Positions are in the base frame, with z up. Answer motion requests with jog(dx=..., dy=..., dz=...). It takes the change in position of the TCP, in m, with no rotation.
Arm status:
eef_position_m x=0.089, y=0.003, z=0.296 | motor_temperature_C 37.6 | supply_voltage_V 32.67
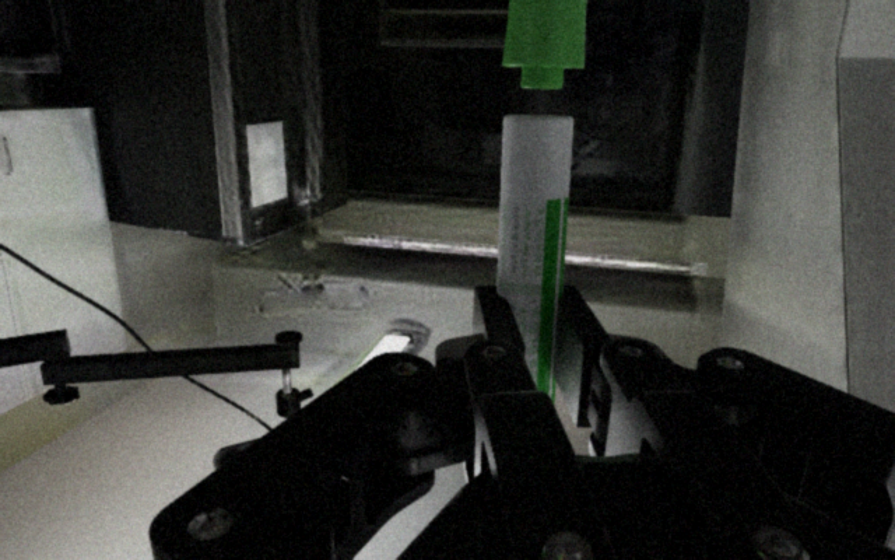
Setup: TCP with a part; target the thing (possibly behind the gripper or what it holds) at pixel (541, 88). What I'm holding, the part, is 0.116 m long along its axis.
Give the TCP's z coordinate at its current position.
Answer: 0.296 m

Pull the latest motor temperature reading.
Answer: 37.6 C
